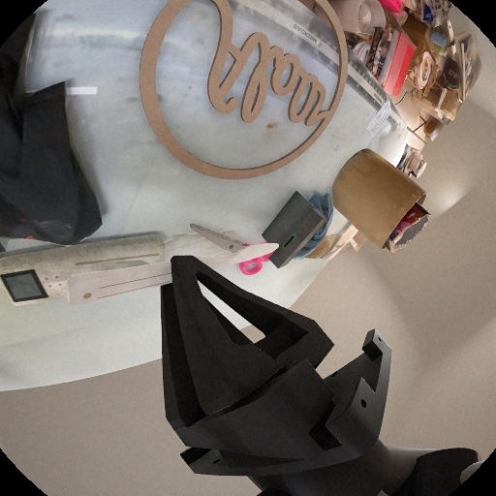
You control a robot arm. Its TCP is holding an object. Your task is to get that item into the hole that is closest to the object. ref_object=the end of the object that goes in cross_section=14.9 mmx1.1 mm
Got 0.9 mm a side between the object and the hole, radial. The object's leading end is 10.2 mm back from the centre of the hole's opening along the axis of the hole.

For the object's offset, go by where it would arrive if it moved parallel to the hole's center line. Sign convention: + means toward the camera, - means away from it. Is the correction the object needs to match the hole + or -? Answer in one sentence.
The correction is +.

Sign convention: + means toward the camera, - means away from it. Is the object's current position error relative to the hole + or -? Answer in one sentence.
The error is -.

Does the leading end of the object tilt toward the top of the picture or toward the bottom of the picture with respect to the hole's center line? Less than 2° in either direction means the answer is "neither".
neither

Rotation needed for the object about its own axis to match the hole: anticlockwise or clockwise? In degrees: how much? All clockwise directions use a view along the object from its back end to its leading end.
Clockwise, 1°

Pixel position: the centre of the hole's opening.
[289, 241]

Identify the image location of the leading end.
[277, 247]

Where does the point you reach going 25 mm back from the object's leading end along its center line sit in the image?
[266, 249]

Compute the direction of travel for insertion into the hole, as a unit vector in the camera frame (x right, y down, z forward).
[0.52, -0.10, 0.85]

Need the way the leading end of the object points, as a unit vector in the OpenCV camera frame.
[0.52, -0.09, 0.85]

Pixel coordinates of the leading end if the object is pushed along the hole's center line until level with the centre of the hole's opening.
[281, 246]

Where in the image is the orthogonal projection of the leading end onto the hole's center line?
[285, 242]

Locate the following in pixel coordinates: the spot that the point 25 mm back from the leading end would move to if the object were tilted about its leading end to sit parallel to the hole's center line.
[266, 249]
